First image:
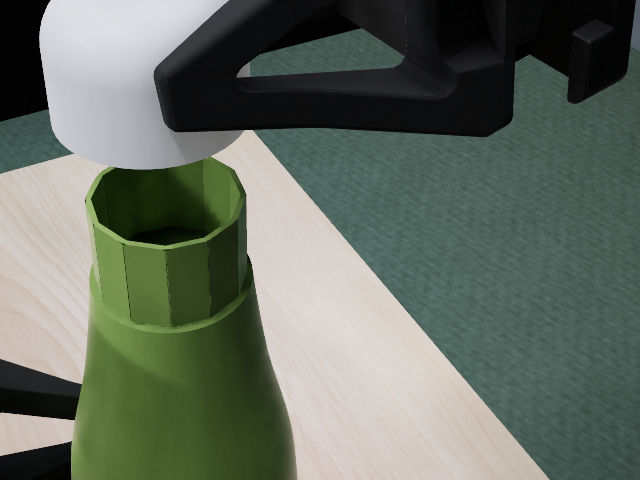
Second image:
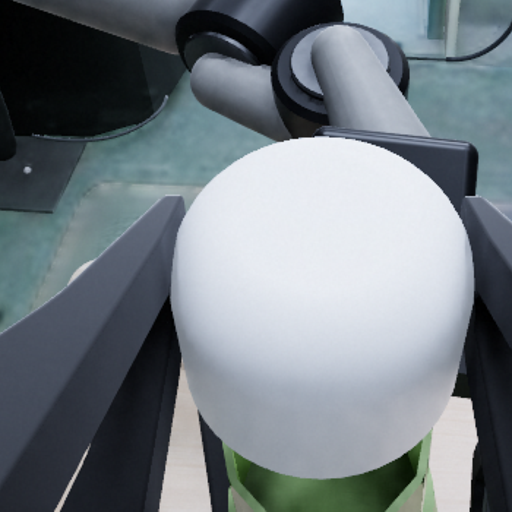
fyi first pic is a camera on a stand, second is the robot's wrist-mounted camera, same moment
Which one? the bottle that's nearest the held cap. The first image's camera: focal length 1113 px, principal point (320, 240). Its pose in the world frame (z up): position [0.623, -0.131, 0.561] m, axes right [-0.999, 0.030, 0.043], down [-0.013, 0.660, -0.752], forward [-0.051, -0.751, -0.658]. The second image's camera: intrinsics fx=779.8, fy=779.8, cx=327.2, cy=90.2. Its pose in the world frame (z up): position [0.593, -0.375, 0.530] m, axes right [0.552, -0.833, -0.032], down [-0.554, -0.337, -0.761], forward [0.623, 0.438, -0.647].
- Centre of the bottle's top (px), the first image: (166, 195)
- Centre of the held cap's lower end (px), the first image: (151, 113)
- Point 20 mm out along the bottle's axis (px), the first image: (161, 126)
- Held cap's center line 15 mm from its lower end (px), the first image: (146, 52)
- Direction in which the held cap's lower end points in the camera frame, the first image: [-0.02, 0.78, 0.62]
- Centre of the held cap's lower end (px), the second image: (321, 339)
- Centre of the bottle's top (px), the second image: (326, 426)
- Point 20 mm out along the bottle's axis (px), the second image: (322, 366)
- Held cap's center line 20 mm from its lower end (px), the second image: (323, 262)
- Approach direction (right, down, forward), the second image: [0.03, 0.76, 0.65]
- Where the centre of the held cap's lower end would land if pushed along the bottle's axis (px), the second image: (326, 414)
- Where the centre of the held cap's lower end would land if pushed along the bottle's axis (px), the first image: (157, 199)

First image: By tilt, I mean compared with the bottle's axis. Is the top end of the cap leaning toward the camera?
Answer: No

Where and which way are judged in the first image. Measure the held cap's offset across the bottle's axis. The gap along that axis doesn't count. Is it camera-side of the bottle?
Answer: Yes.
